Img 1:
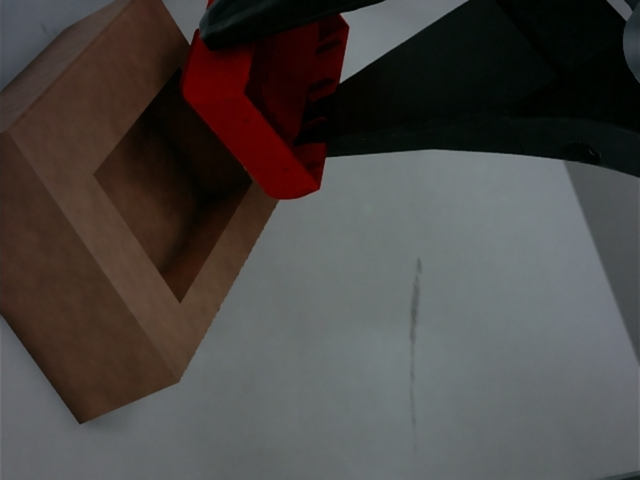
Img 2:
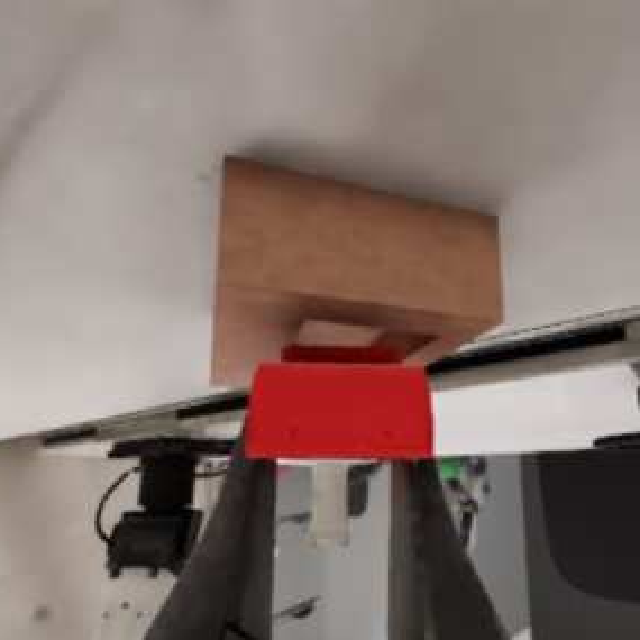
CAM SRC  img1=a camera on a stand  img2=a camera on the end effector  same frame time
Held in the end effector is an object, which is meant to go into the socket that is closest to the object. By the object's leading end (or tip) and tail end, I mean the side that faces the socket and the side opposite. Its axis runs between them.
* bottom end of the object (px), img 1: [218, 95]
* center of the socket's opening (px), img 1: [179, 178]
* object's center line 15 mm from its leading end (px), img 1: [268, 71]
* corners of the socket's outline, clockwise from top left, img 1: [179, 66], [252, 181], [180, 304], [92, 174]
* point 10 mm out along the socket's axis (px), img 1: [214, 161]
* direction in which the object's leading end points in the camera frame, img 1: [-0.83, 0.34, 0.45]
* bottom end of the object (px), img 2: [341, 359]
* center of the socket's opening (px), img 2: [340, 362]
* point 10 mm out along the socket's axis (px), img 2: [340, 394]
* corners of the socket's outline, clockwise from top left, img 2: [306, 319], [441, 336], [361, 387], [269, 380]
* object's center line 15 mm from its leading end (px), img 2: [340, 421]
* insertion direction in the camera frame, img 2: [0.00, -0.98, 0.18]
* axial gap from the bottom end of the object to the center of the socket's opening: 7.1 mm
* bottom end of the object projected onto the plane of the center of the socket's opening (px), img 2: [341, 331]
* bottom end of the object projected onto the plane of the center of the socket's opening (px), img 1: [195, 107]

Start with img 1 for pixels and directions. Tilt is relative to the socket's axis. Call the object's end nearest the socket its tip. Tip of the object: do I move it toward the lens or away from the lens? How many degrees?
Toward the lens, 3°

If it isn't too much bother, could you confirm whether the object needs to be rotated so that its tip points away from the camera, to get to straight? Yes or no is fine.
No

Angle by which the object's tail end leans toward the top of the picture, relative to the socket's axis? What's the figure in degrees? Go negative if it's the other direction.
-1

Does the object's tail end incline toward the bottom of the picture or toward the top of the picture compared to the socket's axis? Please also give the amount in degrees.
down, 1°

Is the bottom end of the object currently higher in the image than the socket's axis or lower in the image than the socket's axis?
higher

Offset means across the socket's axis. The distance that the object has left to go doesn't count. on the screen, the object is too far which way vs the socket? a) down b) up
b

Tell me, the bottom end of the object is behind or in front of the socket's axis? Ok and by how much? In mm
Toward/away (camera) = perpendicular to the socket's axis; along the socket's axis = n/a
behind, 24.1 mm

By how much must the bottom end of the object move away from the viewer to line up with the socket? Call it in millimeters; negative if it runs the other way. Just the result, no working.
-24.1

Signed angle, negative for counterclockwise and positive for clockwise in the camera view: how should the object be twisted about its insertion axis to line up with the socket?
16°

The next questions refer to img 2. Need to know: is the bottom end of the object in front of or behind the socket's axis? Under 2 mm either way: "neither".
in front

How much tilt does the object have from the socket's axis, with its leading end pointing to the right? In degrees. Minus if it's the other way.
0
